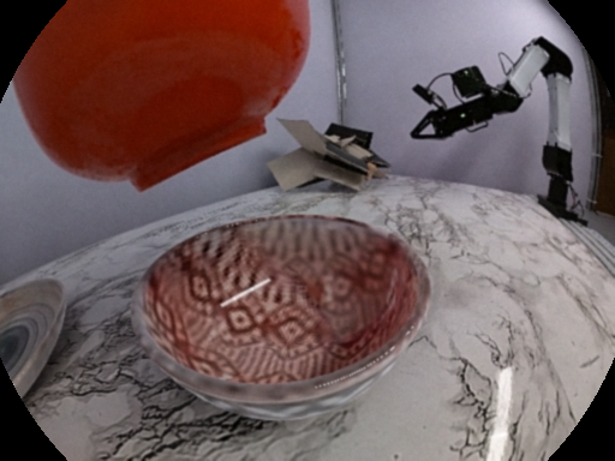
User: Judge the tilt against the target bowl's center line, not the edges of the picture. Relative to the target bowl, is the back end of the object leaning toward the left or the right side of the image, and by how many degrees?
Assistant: Toward the left side, 16 degrees
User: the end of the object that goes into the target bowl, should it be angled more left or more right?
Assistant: left
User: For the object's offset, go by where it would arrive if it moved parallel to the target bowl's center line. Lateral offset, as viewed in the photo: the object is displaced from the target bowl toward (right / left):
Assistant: Left
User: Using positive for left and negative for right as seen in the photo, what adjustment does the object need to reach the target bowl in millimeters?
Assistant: -23 mm
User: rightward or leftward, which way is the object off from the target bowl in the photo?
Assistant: leftward
